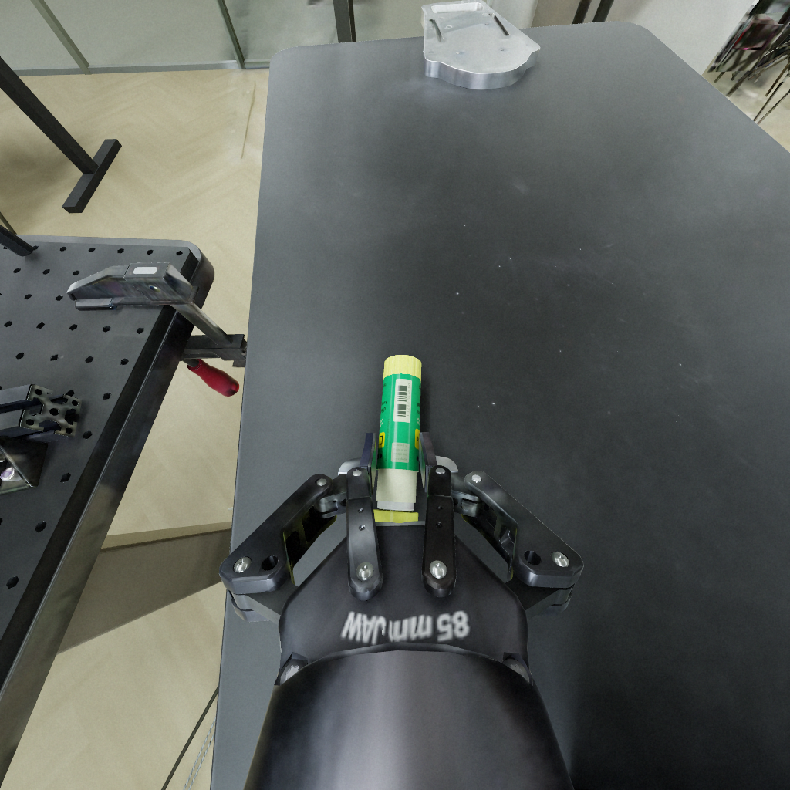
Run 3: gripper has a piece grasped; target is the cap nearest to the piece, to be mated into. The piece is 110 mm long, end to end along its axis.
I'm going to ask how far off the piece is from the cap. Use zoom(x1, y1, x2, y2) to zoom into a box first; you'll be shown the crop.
zoom(330, 380, 490, 540)
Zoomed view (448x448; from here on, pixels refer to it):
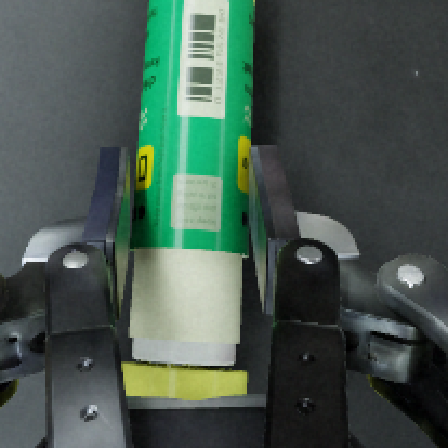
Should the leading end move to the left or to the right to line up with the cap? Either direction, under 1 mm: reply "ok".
ok
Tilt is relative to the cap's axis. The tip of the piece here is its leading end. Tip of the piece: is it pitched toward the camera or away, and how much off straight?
Away, 2°
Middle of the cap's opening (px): [184, 367]
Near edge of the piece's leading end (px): [182, 364]
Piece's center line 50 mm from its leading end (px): [193, 155]
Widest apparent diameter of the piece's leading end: 103 px
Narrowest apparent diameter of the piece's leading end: 6 px
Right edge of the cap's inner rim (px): [241, 371]
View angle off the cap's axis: 89°
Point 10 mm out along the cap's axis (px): [186, 323]
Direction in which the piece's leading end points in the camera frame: [-0.06, 0.94, -0.34]
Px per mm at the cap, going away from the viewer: 0.1
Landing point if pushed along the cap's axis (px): [182, 367]
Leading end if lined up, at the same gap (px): [184, 361]
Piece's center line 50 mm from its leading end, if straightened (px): [196, 157]
